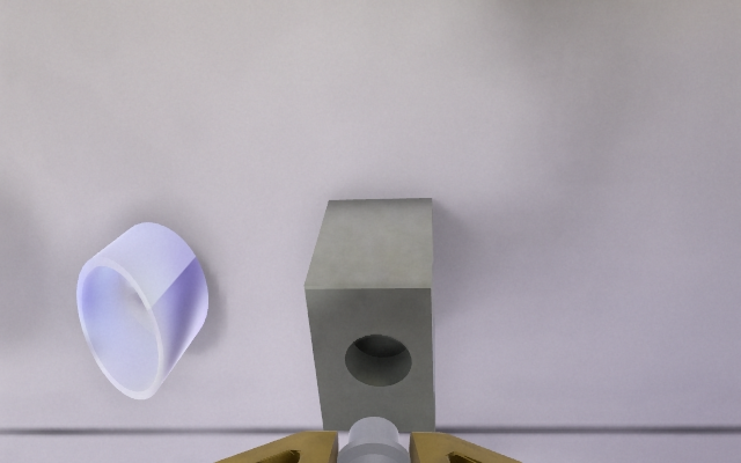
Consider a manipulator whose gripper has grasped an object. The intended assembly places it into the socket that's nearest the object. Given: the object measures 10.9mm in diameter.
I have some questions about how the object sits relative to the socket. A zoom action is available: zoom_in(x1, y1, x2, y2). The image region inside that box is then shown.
zoom_in(300, 243, 520, 463)
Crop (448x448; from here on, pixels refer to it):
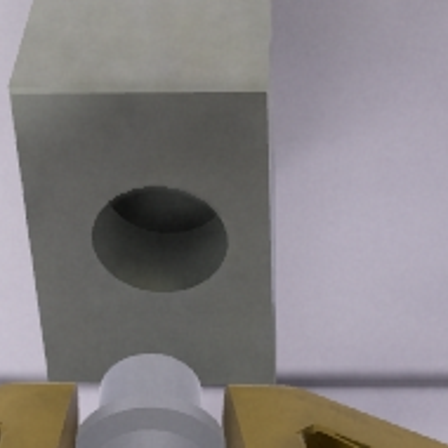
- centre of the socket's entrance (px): (159, 240)
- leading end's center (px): (150, 393)
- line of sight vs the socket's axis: 41 deg
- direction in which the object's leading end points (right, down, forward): [0.01, -0.44, 0.90]
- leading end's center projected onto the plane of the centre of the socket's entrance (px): (168, 213)

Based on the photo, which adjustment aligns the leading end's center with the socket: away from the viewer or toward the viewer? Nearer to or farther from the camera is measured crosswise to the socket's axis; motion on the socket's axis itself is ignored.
away

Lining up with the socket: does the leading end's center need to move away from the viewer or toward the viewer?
away
